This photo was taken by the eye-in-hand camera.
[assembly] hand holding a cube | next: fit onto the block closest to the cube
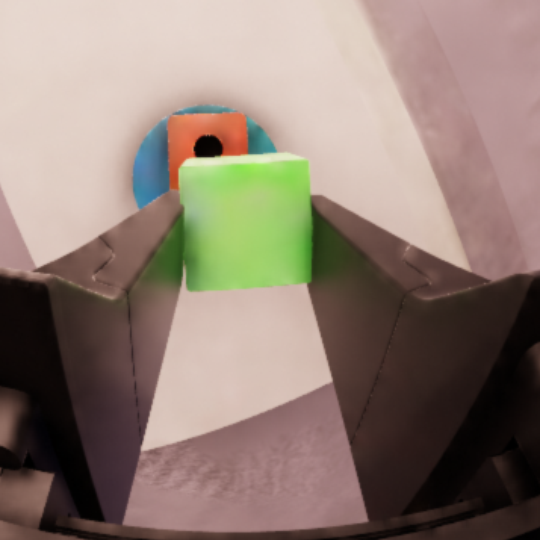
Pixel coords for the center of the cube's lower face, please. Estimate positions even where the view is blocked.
(240, 206)
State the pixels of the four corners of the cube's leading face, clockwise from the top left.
(185, 158), (288, 152), (293, 251), (191, 258)
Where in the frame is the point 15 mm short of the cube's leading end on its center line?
(244, 217)
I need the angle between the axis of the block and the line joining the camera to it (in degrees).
4.8
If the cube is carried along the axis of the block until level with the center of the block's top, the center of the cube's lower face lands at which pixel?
(234, 194)
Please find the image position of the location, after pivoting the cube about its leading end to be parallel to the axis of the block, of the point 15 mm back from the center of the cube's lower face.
(244, 215)
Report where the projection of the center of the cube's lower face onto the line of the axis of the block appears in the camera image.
(209, 190)
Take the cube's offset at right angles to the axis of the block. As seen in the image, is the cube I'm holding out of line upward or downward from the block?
downward
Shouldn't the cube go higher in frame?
Yes
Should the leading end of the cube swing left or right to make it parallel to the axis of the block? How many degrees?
0.5 degrees left
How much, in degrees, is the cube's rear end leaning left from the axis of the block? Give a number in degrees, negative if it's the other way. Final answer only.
0.5
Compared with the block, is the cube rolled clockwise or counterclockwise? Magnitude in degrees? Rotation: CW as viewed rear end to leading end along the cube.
1.0 degrees counterclockwise
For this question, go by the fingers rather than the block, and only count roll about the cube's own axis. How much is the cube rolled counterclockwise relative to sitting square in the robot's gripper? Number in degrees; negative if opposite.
5.8
